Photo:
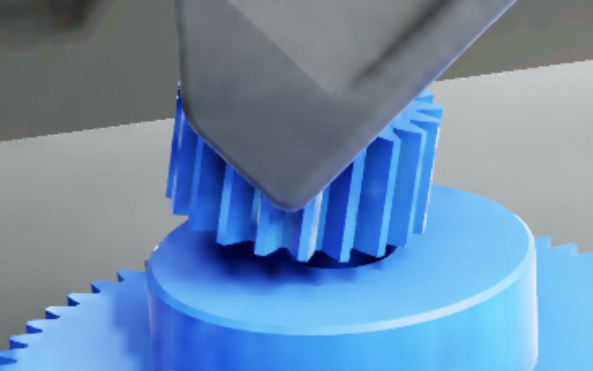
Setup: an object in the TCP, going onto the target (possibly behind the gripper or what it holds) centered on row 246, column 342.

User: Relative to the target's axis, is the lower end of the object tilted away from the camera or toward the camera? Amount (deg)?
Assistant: Away, 2°
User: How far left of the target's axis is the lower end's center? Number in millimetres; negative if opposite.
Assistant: 4
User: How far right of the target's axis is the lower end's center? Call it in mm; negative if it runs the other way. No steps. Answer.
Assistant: -4
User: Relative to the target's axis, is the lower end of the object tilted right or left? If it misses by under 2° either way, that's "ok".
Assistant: Left
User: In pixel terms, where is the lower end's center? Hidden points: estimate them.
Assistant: (297, 206)
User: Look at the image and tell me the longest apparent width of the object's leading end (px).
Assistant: 261 px
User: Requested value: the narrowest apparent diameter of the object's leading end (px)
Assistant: 101 px
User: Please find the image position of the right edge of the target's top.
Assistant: (534, 232)
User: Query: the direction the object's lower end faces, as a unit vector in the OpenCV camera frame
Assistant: [-0.16, 0.96, 0.23]
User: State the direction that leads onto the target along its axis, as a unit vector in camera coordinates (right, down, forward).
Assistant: [0.02, 0.97, 0.23]
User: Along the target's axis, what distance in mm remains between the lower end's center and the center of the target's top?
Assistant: 4 mm
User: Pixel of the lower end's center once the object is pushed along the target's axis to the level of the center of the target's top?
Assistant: (299, 248)
